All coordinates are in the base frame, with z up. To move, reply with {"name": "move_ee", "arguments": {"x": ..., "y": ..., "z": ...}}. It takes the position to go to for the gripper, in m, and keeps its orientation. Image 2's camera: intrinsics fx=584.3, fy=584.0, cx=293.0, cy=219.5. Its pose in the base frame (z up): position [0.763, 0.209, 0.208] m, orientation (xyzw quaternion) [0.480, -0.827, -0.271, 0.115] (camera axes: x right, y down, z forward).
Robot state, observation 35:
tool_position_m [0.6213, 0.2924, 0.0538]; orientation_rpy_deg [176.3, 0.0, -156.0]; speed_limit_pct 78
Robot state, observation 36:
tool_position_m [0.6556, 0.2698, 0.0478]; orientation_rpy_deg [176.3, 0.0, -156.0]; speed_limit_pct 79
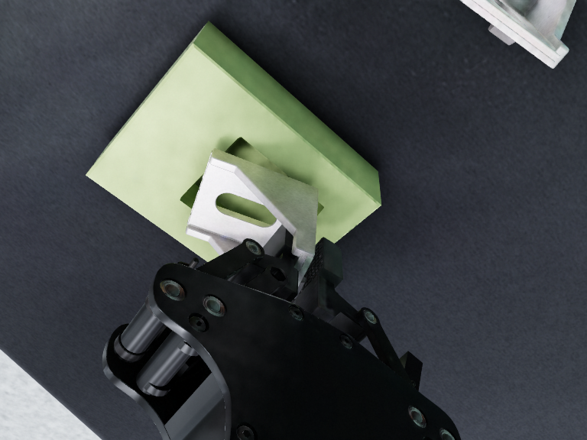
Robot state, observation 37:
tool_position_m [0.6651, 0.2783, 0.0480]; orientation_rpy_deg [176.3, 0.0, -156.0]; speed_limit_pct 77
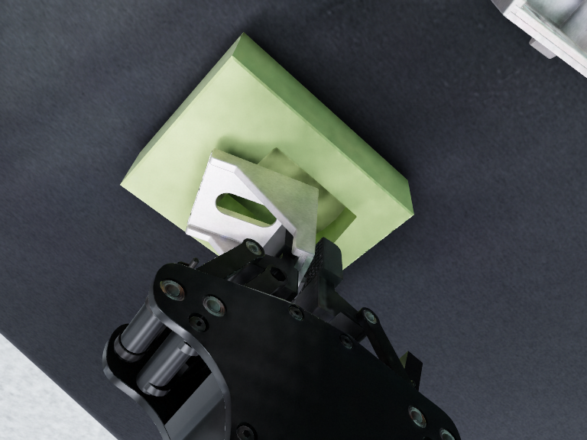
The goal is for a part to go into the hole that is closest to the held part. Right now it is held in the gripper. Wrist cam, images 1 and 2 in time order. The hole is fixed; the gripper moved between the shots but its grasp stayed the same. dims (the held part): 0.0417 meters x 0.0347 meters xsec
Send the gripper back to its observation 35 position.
{"name": "move_ee", "arguments": {"x": 0.6213, "y": 0.2924, "z": 0.0538}}
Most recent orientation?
[176.3, 0.0, -156.0]
